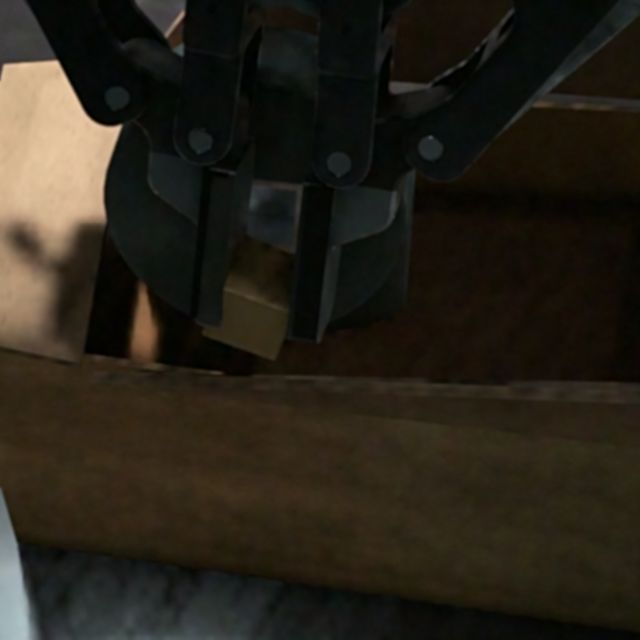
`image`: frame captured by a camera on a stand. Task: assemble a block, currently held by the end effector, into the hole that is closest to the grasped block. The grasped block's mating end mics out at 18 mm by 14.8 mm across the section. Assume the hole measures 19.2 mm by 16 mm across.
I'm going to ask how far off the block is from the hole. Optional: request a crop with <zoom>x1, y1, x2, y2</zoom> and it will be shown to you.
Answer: <zoom>150, 180, 400, 430</zoom>
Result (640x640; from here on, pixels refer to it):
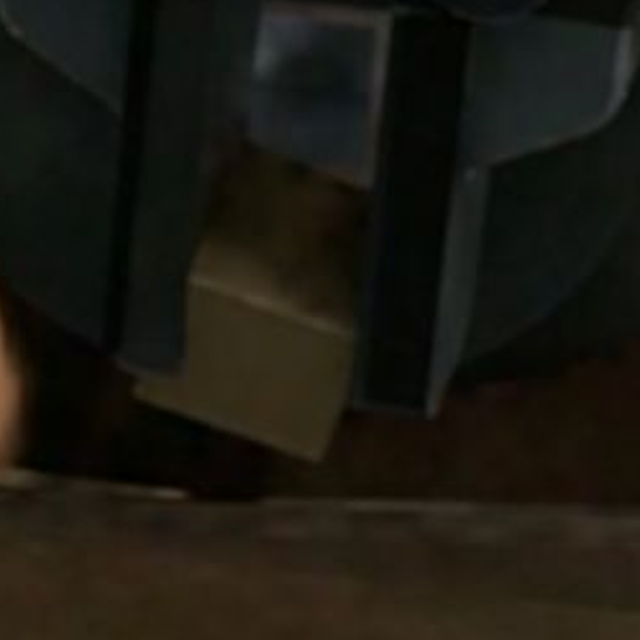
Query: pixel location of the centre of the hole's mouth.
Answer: (265, 87)
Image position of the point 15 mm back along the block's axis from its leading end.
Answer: (253, 333)
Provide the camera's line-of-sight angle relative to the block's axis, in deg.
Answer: 39
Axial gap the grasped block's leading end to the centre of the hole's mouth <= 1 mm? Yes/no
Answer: no
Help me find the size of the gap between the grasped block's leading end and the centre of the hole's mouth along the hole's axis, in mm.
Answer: 20.6
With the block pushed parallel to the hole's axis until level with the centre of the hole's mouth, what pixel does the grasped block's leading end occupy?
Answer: (330, 96)
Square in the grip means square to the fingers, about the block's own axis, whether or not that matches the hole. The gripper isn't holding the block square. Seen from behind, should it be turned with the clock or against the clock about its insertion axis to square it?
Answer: It should be turned against the clock.
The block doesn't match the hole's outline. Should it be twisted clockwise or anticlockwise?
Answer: anticlockwise
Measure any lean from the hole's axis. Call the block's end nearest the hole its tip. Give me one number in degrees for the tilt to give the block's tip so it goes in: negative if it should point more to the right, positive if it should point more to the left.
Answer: +6°
